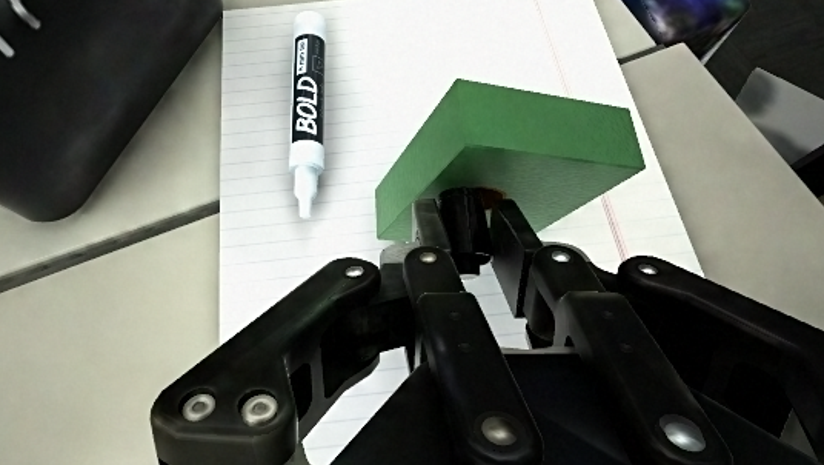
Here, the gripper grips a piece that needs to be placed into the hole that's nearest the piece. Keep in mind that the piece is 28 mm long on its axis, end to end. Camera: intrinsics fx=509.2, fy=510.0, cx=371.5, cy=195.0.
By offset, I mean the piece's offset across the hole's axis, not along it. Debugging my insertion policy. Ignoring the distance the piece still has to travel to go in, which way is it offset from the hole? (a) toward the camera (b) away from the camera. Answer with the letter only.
a
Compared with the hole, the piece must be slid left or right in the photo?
Right
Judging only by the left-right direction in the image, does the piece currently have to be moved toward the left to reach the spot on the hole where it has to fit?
No
